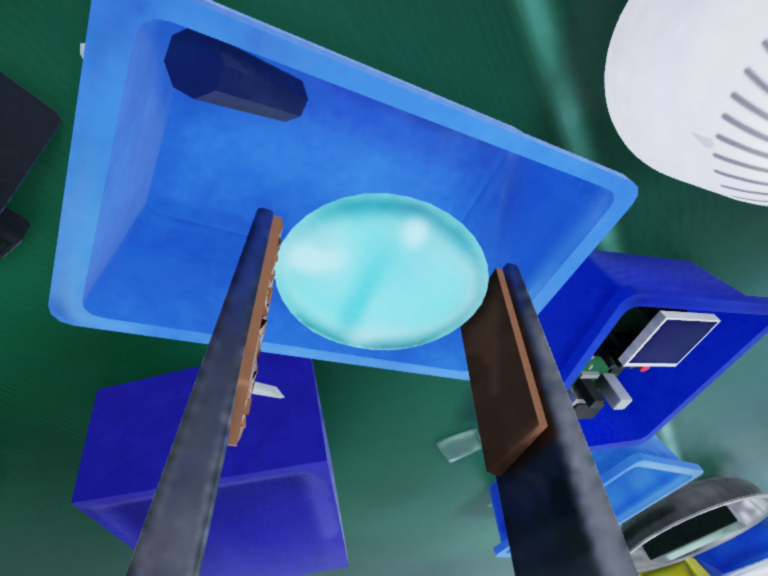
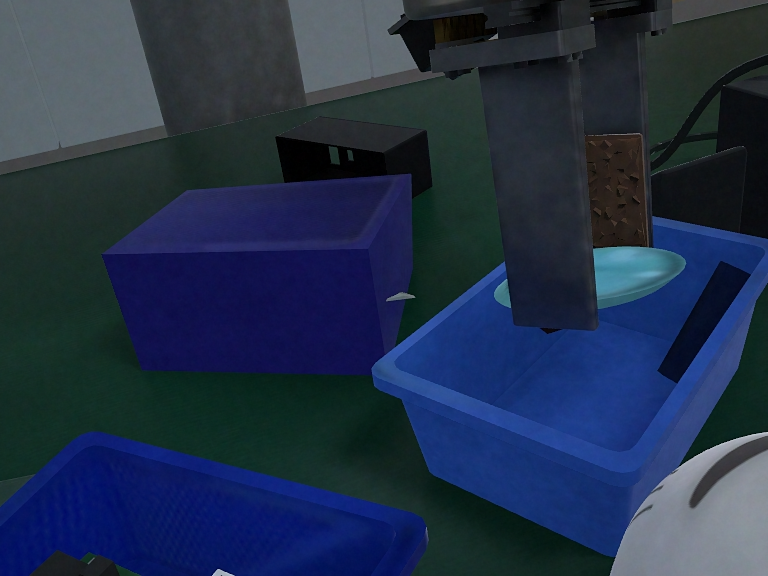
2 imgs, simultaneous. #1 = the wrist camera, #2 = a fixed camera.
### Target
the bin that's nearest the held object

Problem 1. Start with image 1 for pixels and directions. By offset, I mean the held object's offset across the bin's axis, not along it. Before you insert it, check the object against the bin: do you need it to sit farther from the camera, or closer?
Closer
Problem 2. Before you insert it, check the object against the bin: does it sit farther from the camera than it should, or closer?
Farther
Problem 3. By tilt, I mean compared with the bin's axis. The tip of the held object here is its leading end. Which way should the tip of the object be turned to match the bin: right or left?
Left
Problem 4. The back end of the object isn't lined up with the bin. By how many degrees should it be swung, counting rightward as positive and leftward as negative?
+11.8°
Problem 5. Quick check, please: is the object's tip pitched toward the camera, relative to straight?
Yes
